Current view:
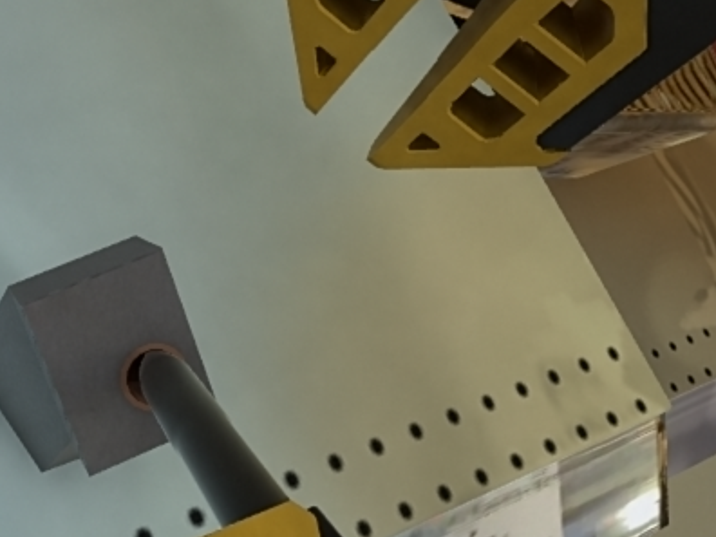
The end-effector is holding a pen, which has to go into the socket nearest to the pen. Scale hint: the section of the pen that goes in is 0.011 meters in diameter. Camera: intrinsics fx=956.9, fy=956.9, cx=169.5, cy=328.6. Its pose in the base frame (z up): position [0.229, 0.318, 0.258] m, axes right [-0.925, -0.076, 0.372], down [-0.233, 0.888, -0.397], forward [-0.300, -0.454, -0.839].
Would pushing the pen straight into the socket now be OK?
Not yet. Swing the pen's tail end 2.7° right and 2.8° toward the top of the picture, pivoting on its leading end. Shift the pen 1.2 mm right and 4.9 mm toward the bottom of the picture. Then push it straight in.
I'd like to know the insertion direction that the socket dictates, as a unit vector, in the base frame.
[0.00, -0.59, -0.81]
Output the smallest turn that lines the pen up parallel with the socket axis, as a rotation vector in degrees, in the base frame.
[3, -1, 1]
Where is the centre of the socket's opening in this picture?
[154, 377]
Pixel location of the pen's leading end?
[150, 357]
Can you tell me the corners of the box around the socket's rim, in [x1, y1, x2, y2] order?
[126, 349, 182, 405]
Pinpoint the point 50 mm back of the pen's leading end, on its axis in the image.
[205, 436]
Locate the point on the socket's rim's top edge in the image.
[154, 348]
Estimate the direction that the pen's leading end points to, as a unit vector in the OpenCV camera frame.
[-0.21, -0.25, 0.95]
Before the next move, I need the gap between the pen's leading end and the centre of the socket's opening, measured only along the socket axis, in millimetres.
1.2 mm
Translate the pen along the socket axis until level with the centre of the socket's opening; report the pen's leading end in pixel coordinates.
[149, 356]
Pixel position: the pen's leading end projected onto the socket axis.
[155, 378]
